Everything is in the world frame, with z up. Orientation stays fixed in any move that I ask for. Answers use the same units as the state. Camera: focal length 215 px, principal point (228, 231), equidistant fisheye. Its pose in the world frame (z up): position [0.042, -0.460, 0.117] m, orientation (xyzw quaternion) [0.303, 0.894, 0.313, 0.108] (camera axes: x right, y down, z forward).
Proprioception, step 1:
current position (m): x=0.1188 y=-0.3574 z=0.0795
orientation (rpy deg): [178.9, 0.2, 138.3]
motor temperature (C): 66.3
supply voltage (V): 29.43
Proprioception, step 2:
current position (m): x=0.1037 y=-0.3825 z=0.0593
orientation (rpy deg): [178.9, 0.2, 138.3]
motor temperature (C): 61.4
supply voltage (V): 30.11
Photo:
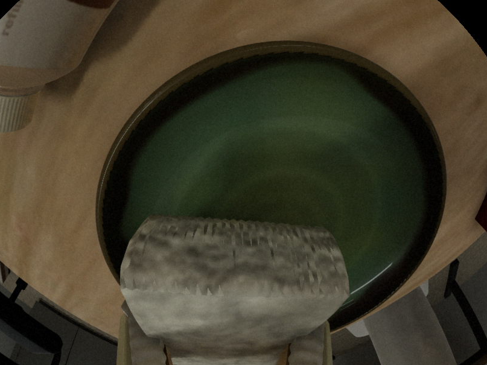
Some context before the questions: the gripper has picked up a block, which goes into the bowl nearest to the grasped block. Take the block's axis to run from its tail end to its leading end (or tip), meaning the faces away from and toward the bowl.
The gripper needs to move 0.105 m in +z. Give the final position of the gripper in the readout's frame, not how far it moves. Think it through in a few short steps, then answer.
Now at x=0.1037 y=-0.3825 z=0.0593
Move by x=0.0000 y=0.0000 z=0.1050
x: 0.1037 + 0.0000 = 0.1037
y: -0.3825 + 0.0000 = -0.3825
z: 0.0593 + 0.1050 = 0.1643
Answer: x=0.1037 y=-0.3825 z=0.1643
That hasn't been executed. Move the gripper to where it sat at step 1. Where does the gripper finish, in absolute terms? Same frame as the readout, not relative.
x=0.1188 y=-0.3574 z=0.0795
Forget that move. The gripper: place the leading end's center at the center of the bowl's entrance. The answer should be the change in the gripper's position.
x=-0.0342 y=0.0121 z=-0.0074
